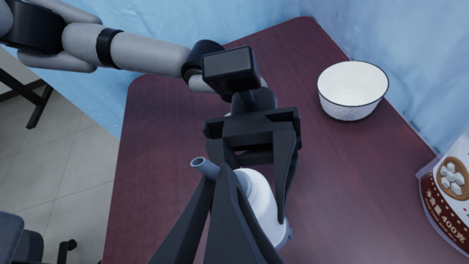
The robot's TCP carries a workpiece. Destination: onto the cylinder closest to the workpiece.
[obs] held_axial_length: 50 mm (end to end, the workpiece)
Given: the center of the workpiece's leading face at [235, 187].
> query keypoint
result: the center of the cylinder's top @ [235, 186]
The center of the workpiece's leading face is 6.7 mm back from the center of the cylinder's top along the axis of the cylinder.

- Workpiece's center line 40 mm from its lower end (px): [205, 166]
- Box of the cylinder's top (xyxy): [218, 170, 253, 204]
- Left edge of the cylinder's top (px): [218, 188]
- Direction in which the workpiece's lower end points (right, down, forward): [0.40, 0.46, 0.79]
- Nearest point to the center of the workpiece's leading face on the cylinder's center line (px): [233, 182]
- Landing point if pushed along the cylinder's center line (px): [238, 190]
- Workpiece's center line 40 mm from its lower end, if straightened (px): [215, 158]

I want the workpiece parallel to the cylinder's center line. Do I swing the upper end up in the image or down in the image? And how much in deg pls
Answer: Up, 5 degrees

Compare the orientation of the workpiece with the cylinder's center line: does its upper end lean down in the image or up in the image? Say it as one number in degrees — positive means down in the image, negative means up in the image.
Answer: 5

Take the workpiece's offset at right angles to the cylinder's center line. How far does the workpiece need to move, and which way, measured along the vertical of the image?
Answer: 3.2 mm toward the top

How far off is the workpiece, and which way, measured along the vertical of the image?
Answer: 3.2 mm toward the bottom
